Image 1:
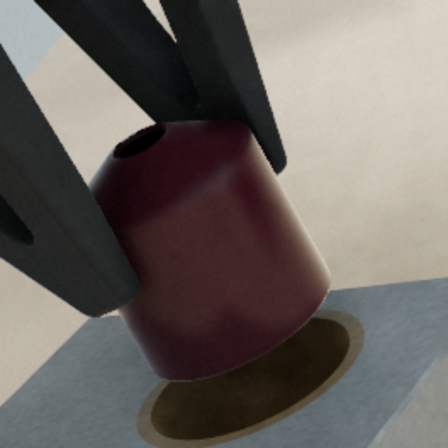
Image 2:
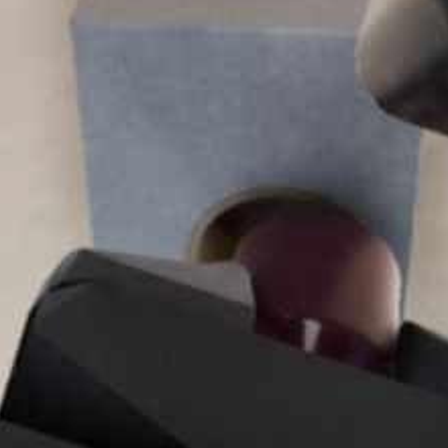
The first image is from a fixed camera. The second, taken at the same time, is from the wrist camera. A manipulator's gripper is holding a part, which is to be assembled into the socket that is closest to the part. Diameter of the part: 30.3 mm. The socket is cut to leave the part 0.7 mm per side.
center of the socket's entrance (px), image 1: (249, 376)
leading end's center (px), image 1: (240, 319)
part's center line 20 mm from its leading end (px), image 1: (178, 209)
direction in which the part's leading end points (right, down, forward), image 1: [0.41, 0.79, 0.45]
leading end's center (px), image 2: (315, 275)
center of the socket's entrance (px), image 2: (280, 263)
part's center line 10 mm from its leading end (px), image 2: (310, 314)
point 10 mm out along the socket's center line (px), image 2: (277, 301)
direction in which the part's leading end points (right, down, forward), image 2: [0.16, -0.47, 0.87]
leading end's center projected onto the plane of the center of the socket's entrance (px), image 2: (316, 253)
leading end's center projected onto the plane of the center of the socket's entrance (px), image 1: (256, 353)

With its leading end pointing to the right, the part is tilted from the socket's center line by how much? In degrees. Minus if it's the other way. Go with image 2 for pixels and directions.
4

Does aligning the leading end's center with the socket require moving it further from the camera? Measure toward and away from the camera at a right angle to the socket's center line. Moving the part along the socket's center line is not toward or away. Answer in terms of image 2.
yes

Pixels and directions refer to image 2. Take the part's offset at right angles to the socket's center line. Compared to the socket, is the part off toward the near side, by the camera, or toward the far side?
Toward the near side, 3.1 mm.

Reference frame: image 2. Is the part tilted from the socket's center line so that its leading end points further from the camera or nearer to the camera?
further

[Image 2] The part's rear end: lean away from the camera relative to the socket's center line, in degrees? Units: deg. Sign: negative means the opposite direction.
-2

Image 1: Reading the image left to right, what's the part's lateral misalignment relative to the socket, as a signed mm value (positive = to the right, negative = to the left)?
+2.4 mm

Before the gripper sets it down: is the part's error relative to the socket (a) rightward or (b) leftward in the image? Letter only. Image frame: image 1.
a
